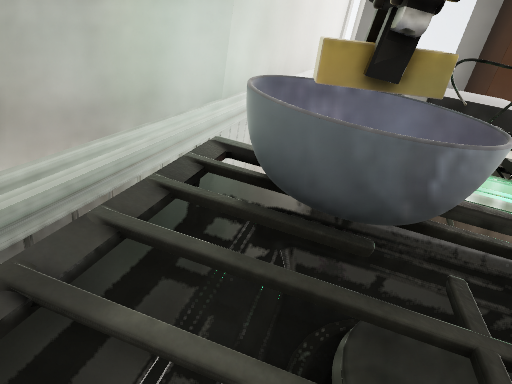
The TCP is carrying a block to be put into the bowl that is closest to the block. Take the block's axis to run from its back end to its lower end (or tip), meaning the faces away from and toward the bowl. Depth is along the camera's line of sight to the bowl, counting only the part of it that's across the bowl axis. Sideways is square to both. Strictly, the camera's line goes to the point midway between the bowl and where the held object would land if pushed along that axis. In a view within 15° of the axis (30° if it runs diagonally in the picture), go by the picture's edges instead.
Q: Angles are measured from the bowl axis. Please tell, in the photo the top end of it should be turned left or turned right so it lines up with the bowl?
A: right

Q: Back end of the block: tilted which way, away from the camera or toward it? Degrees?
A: Toward the camera, 3°

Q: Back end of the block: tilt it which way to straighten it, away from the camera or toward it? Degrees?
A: Away from the camera, 3°
